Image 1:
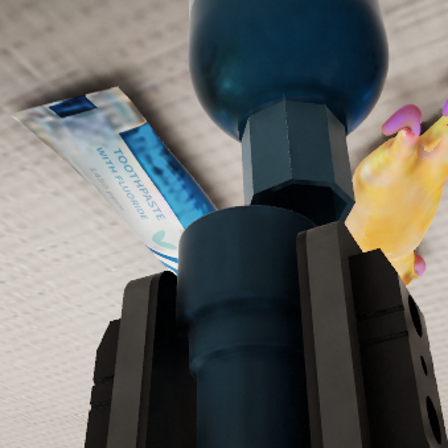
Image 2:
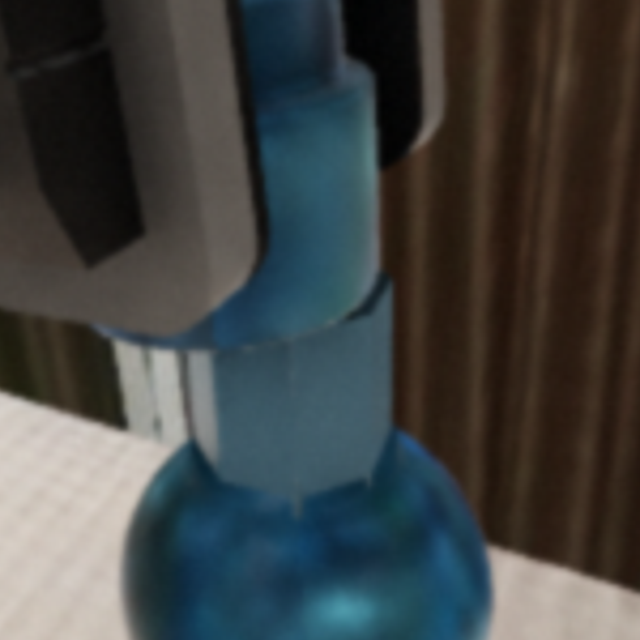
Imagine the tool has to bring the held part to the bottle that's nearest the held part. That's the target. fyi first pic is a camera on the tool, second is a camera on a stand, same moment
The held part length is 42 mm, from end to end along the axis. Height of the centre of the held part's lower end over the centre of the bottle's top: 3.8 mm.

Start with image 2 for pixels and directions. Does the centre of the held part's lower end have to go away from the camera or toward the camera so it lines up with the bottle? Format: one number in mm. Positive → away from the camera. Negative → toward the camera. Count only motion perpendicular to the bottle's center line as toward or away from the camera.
7
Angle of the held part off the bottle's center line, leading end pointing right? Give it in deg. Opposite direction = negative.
-1
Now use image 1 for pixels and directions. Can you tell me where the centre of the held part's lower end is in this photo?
(251, 241)
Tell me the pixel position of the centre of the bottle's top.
(299, 210)
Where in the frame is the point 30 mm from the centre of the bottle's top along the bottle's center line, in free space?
(313, 377)
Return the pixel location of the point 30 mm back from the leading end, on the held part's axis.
(261, 410)
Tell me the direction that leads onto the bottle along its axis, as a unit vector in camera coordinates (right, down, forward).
[-0.04, -0.83, 0.55]
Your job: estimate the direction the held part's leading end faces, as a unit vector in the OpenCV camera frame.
[-0.06, -0.83, 0.56]
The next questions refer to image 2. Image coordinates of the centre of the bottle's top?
(284, 281)
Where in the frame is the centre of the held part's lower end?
(223, 283)
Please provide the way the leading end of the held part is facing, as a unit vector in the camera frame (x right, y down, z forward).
[0.09, 0.92, 0.39]
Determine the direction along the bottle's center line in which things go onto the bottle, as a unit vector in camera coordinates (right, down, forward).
[0.10, 0.91, 0.41]
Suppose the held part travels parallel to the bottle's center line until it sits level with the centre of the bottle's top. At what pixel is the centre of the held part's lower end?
(227, 324)
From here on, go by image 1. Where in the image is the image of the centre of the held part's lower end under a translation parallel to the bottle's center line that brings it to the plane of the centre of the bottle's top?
(250, 222)
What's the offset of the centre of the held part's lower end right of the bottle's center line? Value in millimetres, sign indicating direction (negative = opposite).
-9
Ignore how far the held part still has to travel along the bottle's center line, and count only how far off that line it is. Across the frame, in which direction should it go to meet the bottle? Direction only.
right
